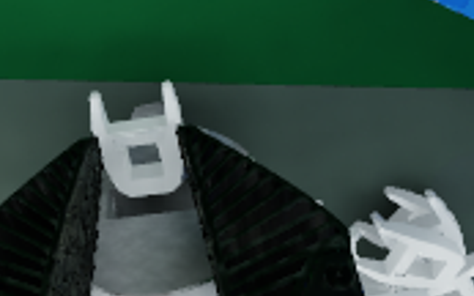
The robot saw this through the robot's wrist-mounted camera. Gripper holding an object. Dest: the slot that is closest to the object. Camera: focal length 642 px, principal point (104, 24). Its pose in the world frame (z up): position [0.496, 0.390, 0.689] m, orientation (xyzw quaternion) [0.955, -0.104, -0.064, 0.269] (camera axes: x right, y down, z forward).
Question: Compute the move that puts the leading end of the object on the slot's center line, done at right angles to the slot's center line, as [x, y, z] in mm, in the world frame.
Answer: [0.3, 0.0, 1.5]

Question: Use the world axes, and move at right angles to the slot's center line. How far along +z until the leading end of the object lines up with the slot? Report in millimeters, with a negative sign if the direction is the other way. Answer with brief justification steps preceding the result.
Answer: Move right ≈ -0.1 mm, along [0.98, 0.00, -0.20]
Move farther from the camera ≈ -1.6 mm, along [-0.20, 0.00, -0.98]
z: -0.1 × -0.2 + -1.6 × -0.98 = 1.6 mm
Answer: +1.6

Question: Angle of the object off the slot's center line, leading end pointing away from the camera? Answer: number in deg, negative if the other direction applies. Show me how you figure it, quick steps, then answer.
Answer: Leading end at (151, 188)
20 mm back along its center line: (137, 125)
If it were straight, that would be at (136, 132)
The difference has a component of 7.9 px farther from the camera
At about 2.51 px/mm, that's 7.9 / 2.51 = 3.1 mm
Its back end leans asin(3.1 / 20) = 9° that way, so its leading end points closer to the camera
Answer: -9

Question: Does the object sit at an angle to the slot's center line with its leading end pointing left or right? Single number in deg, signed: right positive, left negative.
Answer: -2

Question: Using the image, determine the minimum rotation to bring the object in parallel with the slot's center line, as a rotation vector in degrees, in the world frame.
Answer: [9, 0, 1]
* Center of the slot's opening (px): (154, 198)
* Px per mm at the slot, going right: 3.7
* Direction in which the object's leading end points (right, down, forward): [0.21, 0.91, 0.36]
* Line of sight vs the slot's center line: 44 deg
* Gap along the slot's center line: 2.3 mm
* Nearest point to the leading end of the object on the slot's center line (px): (152, 192)
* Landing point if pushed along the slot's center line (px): (153, 194)
